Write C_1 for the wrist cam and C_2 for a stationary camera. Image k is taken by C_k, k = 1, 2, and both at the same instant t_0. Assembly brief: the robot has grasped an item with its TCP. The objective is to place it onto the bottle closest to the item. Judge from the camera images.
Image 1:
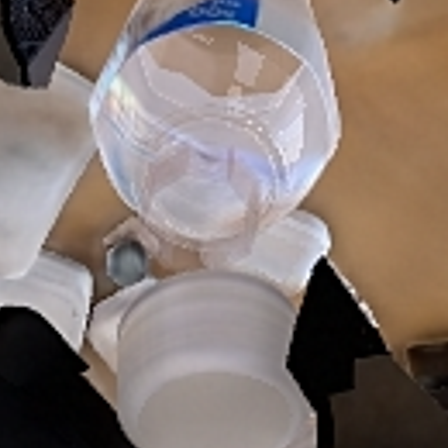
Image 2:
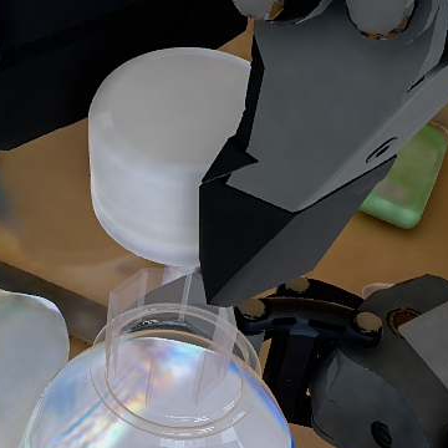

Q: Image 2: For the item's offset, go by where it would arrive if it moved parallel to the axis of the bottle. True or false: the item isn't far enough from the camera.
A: True
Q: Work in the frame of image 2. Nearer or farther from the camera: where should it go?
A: farther
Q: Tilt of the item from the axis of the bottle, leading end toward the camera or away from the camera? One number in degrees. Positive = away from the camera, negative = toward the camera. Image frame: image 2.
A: 8
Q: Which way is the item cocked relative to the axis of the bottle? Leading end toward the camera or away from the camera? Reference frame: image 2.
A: away
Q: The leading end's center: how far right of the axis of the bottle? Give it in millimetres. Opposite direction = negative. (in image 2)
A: -1
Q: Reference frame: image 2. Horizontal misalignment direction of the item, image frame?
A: left
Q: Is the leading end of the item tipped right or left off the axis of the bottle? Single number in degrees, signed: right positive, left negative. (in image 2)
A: 5
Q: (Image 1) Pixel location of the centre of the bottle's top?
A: (197, 224)
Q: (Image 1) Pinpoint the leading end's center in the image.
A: (209, 335)
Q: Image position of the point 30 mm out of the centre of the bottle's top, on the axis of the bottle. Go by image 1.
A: (186, 321)
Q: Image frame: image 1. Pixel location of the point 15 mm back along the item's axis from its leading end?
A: (214, 409)
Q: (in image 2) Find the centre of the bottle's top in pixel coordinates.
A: (173, 311)
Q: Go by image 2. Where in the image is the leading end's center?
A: (187, 194)
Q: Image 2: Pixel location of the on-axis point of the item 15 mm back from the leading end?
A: (190, 120)
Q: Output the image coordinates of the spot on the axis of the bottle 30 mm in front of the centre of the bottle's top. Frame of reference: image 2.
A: (195, 180)
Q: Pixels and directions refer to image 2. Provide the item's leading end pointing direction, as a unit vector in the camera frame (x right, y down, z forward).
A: [-0.04, 0.56, 0.83]
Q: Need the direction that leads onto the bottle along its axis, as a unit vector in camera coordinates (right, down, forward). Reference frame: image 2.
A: [-0.14, 0.66, 0.74]
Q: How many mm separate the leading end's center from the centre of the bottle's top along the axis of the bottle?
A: 31 mm
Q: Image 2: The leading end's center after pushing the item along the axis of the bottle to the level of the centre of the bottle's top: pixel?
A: (165, 327)
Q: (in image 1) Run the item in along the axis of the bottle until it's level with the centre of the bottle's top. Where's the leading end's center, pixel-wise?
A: (216, 236)
